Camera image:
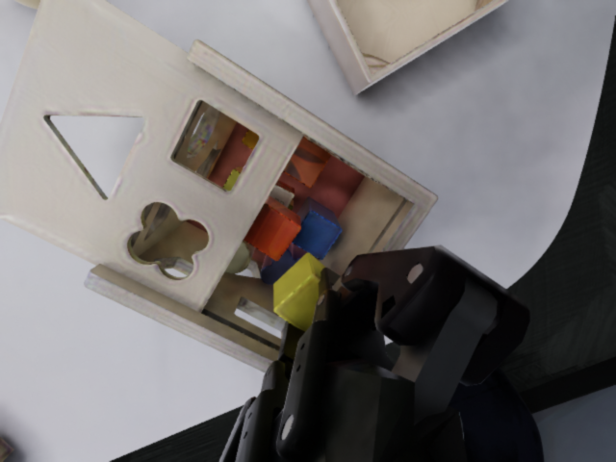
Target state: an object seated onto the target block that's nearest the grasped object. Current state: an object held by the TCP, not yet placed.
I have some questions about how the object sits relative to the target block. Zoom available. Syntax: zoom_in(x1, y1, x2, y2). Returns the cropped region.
zoom_in(210, 190, 380, 360)
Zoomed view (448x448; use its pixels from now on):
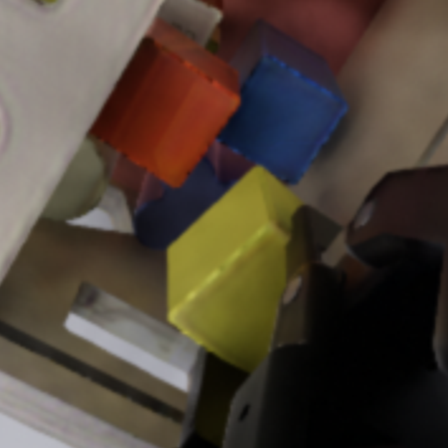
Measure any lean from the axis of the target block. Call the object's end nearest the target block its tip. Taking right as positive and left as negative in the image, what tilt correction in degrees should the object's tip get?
4°
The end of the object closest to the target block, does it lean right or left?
It leans left.
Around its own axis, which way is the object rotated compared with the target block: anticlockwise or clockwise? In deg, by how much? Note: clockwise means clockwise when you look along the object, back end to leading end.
Clockwise, 13°
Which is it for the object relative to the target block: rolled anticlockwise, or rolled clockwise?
Clockwise
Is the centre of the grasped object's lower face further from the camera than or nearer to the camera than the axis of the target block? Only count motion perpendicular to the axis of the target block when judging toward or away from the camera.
Further
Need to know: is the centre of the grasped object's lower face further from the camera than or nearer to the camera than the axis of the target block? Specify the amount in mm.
Further, 13.5 mm
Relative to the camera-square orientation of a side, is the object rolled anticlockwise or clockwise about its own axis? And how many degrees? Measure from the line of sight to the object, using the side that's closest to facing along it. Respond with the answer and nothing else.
Anticlockwise, 34°
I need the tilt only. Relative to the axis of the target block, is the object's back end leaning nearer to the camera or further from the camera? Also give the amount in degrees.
Further, 4°
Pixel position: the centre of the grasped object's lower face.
(257, 245)
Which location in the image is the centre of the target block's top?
(280, 121)
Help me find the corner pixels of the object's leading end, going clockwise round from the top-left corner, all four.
(164, 249), (258, 160), (347, 241), (255, 323)
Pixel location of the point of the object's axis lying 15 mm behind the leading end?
(264, 279)
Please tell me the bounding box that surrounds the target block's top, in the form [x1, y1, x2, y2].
[208, 51, 352, 188]
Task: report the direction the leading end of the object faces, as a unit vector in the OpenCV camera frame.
[-0.11, -0.34, 0.93]
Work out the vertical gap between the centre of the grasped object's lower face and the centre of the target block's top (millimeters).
49.7 mm
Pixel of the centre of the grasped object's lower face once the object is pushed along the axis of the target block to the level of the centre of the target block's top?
(252, 169)
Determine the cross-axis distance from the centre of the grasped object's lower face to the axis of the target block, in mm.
16.6 mm
